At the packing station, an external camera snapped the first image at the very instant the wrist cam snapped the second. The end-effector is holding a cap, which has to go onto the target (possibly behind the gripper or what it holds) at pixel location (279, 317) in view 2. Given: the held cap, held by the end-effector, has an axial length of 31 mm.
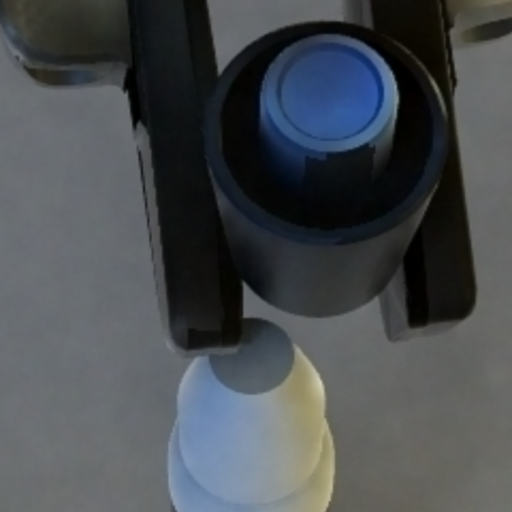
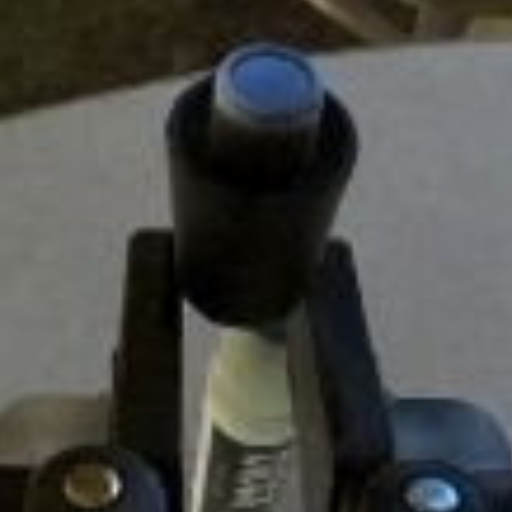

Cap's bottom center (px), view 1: (316, 236)
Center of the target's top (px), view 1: (251, 355)
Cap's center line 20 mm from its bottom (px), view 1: (324, 147)
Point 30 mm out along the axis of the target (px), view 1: (252, 190)
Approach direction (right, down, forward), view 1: [-0.01, 0.52, 0.85]
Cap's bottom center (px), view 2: (242, 275)
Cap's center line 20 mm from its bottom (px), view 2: (259, 156)
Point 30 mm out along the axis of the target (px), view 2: (308, 195)
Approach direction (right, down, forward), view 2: [-0.11, 0.54, 0.84]
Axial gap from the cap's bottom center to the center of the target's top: 16.5 mm
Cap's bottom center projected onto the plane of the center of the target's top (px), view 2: (233, 334)
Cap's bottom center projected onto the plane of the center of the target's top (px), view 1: (311, 323)
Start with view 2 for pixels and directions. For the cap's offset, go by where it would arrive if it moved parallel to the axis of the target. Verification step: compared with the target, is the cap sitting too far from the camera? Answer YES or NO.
NO
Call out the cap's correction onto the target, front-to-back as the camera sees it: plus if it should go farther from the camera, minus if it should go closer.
+3.7 mm
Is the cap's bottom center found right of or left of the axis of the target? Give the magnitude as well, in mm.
5.4 mm left
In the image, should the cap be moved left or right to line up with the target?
Right
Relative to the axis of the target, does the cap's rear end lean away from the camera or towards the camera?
Away
